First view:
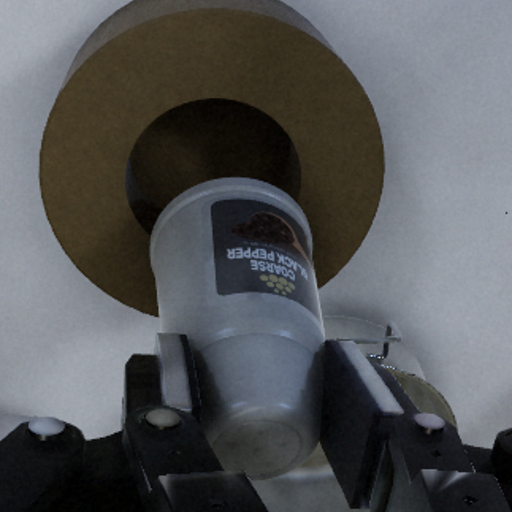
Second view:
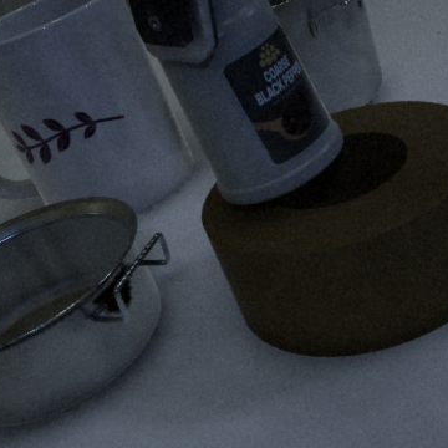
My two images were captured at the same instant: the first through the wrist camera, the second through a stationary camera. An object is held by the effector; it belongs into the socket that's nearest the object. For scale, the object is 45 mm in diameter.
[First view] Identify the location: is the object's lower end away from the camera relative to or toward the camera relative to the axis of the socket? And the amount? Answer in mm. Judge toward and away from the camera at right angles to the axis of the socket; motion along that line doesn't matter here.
away, 17 mm
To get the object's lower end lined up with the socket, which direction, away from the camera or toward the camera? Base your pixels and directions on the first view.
toward
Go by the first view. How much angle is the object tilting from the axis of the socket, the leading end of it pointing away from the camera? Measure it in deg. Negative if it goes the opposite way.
-7
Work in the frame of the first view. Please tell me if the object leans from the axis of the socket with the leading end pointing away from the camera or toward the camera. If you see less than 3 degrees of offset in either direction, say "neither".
toward
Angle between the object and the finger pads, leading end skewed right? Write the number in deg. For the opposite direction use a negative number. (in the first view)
1
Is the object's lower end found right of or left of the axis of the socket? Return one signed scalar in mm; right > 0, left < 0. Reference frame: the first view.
2
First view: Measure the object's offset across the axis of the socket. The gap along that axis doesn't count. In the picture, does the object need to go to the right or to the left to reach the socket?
It needs to go to the left.
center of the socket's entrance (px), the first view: (213, 182)
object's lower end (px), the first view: (230, 243)
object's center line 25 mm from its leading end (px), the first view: (238, 302)
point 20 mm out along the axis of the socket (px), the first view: (218, 216)
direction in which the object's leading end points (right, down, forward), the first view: [0.05, -0.63, 0.78]
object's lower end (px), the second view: (282, 167)
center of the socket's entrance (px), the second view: (335, 168)
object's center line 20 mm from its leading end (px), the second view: (256, 115)
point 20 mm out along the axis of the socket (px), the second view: (318, 114)
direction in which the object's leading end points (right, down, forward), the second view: [0.43, 0.75, 0.49]
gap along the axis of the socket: 5 mm
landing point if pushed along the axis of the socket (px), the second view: (287, 180)
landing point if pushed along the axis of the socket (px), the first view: (229, 234)
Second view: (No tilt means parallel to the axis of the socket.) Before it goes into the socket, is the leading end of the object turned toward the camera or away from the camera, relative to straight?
toward
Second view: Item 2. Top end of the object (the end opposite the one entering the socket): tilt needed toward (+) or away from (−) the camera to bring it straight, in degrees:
2°
